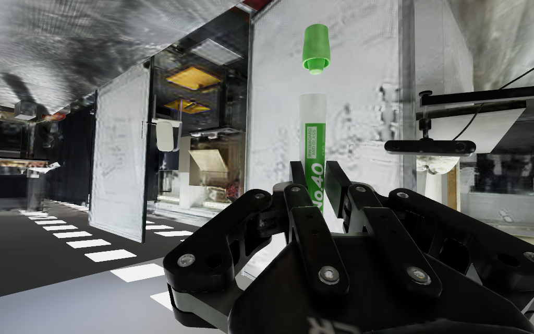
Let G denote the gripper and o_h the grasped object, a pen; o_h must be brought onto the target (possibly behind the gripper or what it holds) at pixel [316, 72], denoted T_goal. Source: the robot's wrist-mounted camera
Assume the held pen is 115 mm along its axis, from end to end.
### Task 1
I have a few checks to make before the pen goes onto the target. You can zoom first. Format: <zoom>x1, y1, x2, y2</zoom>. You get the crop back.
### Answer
<zoom>240, 50, 350, 160</zoom>
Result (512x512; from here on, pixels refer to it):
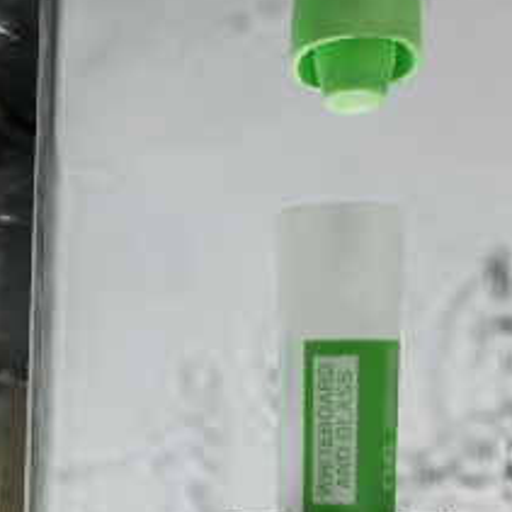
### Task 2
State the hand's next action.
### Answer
Tilt the pen's tail end 10.5 degrees closer to the camera, pivoting on its leading end. Shift the pen 2 mm right. Then guide it straight on.
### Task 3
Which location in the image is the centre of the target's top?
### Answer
(354, 102)
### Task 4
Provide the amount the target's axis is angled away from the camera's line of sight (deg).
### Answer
66.2 degrees
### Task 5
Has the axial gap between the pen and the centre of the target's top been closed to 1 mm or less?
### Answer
No
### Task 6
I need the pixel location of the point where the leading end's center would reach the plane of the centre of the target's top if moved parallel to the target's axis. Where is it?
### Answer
(341, 103)
